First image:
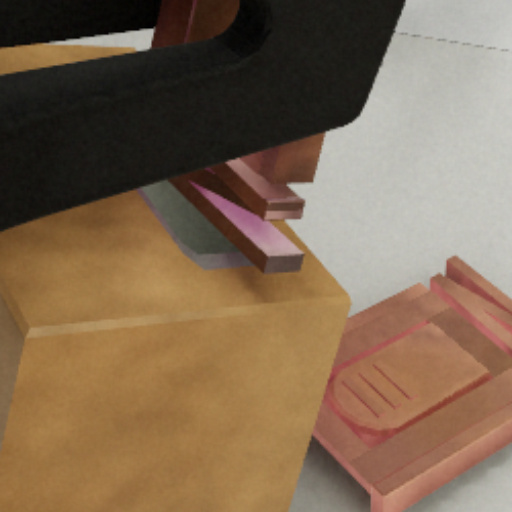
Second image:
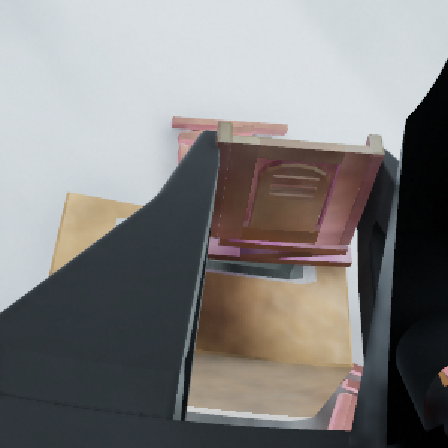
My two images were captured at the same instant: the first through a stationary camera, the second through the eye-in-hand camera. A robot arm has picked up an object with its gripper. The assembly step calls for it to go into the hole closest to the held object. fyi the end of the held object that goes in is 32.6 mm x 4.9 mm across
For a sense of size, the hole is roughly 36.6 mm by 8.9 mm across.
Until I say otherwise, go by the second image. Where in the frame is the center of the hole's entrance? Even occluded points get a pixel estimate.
[216, 251]
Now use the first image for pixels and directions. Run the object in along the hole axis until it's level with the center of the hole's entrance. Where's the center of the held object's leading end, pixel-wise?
[200, 216]
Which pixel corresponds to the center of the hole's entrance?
[163, 164]
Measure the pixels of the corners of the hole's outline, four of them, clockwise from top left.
[68, 90], [141, 91], [272, 249], [191, 255]
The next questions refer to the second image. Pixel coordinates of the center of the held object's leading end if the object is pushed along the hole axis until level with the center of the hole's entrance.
[269, 260]
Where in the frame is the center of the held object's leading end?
[271, 255]
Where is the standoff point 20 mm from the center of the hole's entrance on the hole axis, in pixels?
[234, 195]
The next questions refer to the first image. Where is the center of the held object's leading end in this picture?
[205, 199]
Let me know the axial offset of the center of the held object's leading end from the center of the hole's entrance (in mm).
2
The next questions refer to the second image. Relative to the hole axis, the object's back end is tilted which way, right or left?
left
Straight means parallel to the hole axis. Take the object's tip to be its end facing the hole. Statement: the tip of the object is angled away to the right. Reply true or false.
true
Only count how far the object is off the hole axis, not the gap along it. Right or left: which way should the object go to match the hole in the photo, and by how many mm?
Left, 11 mm
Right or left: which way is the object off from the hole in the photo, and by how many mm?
Right, 11 mm
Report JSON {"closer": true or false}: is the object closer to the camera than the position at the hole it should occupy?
{"closer": false}
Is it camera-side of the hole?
No.
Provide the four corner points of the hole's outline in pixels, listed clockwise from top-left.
[129, 219], [302, 245], [303, 281], [124, 255]
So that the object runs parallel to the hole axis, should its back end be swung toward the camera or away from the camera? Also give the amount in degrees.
0 degrees
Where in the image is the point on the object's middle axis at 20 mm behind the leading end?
[287, 196]
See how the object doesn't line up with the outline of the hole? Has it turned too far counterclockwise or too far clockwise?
counterclockwise
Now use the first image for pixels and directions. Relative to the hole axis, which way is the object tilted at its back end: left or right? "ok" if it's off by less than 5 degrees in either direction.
ok
